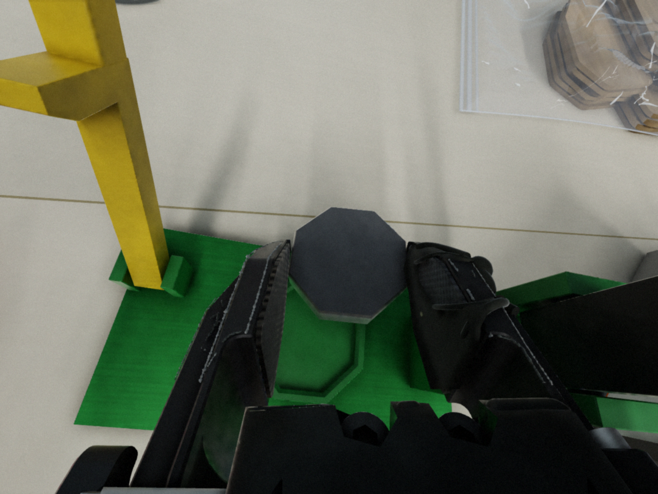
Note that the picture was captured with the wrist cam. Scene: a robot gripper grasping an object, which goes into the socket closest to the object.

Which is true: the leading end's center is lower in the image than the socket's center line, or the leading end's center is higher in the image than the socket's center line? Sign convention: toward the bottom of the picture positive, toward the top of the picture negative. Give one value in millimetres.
-25.2

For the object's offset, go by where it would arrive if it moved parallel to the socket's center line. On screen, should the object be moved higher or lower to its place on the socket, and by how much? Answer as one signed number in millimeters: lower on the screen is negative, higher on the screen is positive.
-25.2 mm

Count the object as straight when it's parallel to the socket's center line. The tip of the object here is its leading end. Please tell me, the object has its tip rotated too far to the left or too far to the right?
Too far to the right.

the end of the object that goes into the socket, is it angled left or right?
right

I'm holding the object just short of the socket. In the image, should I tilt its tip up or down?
Up
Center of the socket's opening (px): [309, 336]
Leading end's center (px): [346, 268]
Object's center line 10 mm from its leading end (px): [349, 258]
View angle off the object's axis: 22 degrees

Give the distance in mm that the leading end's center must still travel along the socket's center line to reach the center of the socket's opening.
Unclear when looking along the axis: roughly 23 to 38 mm. A look from the side would help.
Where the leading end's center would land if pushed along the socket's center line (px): [332, 284]
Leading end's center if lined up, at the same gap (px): [319, 331]
